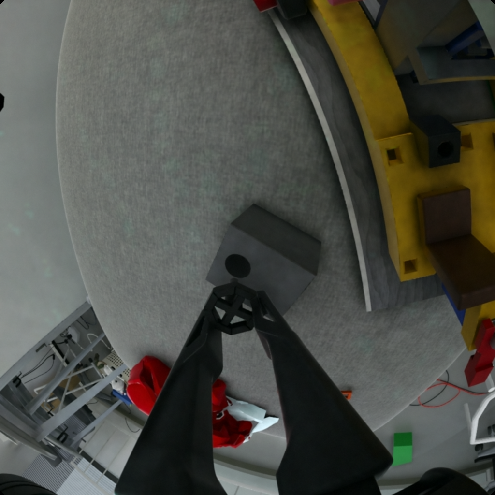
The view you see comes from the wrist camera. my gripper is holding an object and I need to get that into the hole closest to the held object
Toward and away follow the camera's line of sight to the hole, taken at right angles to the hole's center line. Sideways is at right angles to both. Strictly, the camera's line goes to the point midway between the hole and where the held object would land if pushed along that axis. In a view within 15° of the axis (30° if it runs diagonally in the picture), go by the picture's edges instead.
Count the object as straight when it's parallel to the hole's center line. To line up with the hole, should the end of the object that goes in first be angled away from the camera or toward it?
toward
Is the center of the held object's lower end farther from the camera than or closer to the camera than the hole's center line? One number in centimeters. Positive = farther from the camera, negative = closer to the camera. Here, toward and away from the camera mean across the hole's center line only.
0.5
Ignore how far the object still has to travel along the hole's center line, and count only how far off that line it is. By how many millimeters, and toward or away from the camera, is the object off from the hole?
5 mm away from the camera.
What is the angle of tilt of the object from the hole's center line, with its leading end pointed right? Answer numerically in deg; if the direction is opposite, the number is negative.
-13
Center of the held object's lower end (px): (234, 280)
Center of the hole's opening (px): (237, 266)
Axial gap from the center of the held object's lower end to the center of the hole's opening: 0.3 cm
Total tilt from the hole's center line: 23 degrees
